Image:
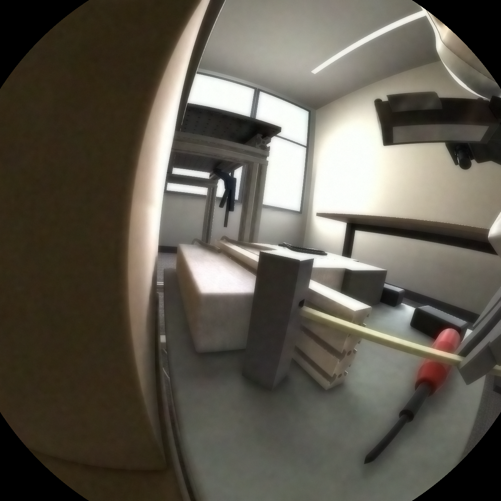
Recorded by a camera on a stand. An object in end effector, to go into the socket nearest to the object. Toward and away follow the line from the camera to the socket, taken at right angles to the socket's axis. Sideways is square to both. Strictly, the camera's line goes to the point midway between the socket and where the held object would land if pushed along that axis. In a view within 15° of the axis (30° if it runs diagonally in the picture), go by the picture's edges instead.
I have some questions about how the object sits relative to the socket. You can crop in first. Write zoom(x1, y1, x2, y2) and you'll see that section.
zoom(250, 240, 350, 340)
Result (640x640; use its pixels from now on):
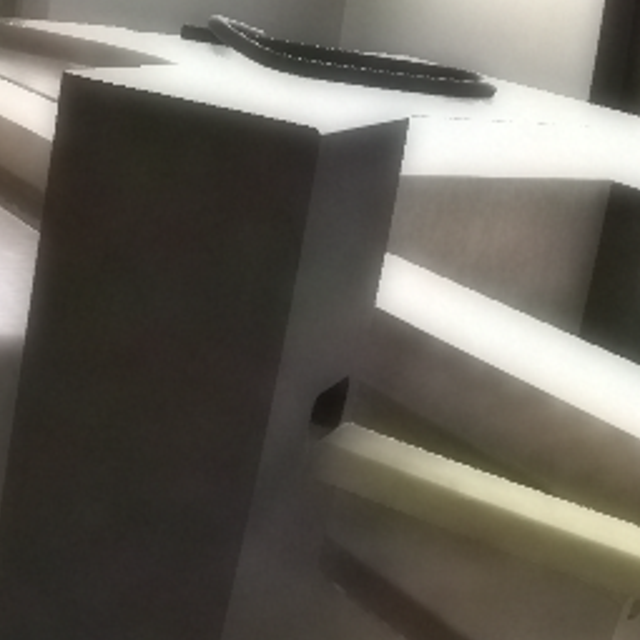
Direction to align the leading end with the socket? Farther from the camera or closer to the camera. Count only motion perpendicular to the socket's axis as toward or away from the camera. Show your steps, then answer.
Leading end at x=324, y=446, socket at x=327, y=412
Gap along the axis ≈ 2.8 mm
Pushed straight in, it lands at x=299, y=438
Its miss has a component of 18.4 px closer to the camera
Scale that way ≈ 2.95 px/mm
Offset = 18.4 / 2.95 = 6.2 mm
Answer: Farther
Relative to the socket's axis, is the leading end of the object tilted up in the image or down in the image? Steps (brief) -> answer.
Leading end at x=324, y=446
20 mm back along its center line: x=510, y=516
If it were straight, that would be at x=514, y=505
The difference has a component of 11.3 px down in the image
At about 10.66 px/mm, that's 11.3 / 10.66 = 1.1 mm
Its rear end leans asin(1.1 / 20) = 3° that way, so its leading end points up in the image
Answer: Up
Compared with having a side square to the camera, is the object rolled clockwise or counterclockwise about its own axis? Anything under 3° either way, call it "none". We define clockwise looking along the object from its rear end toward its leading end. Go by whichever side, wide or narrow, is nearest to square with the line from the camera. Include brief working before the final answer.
Across its leading end, its midline runs from x=319, y=464 to x=329, y=428
Square to the camera, that would run from x=316, y=465 to x=332, y=427
So it's rolled about 25° counterclockwise
Answer: Counterclockwise
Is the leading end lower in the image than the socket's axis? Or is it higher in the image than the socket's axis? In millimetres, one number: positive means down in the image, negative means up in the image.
3.4
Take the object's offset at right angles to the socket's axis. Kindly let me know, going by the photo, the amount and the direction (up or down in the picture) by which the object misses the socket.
Down, 3.4 mm
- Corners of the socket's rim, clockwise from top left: x=314, y=397, x=351, y=373, x=340, y=427, x=302, y=454
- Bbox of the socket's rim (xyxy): [302, 373, 351, 454]
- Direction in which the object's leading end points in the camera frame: [-0.78, -0.23, 0.58]
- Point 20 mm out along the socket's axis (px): x=508, y=467
